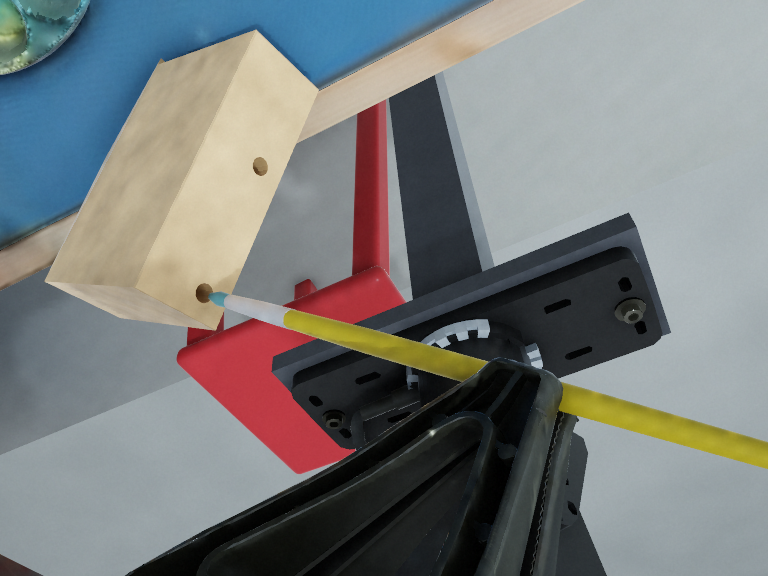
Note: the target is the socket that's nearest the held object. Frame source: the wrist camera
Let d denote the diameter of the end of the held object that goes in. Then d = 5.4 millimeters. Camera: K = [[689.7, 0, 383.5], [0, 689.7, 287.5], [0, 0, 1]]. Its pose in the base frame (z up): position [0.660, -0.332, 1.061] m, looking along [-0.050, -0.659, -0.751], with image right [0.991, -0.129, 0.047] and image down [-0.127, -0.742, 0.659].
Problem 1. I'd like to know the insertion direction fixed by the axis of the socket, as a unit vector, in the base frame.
[-0.76, -0.32, -0.56]
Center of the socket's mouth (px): (204, 293)
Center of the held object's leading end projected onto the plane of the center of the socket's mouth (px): (208, 296)
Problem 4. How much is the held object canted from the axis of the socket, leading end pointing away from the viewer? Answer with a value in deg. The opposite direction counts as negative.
+5.3
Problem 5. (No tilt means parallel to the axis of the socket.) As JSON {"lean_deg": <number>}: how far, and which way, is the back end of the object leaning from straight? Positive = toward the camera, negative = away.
{"lean_deg": 5.3}
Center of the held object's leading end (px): (210, 296)
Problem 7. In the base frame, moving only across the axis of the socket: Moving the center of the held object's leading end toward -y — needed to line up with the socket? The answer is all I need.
No
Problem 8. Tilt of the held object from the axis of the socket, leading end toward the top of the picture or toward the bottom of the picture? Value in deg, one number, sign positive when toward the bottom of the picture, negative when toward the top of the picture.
-5.7
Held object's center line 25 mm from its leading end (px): (253, 308)
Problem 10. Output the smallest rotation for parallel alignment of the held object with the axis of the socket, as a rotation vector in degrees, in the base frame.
[-3, 7, -1]
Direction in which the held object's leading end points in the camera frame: [-0.66, -0.13, 0.74]
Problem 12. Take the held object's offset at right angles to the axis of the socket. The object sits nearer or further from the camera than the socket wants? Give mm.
Further, 1.4 mm.
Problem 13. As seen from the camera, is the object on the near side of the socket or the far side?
far
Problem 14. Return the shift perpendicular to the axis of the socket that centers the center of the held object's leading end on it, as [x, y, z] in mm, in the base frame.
[-0.7, 1.4, 0.1]
